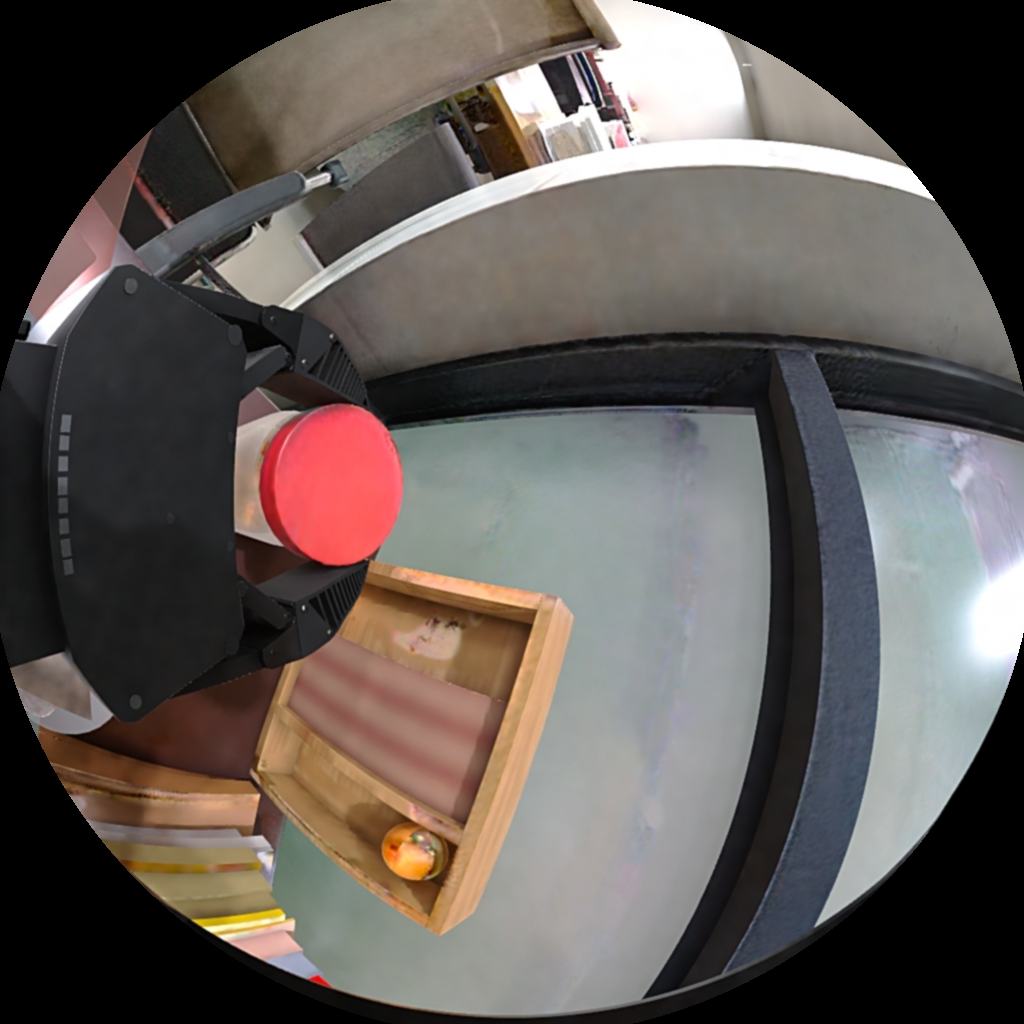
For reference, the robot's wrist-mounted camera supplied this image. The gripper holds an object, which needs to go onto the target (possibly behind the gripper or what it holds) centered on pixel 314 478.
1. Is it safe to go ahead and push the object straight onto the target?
No. Shift the object 3.1 mm up in the image and 3.8 mm towards the camera. Then push it straight on.
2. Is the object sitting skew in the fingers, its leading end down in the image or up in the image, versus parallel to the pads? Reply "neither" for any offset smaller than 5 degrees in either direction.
neither
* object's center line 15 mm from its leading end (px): [346, 484]
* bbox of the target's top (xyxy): [254, 411, 364, 545]
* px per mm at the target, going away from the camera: 1.7
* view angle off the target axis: 31 degrees
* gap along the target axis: 7.4 mm
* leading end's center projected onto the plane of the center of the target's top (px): [320, 484]
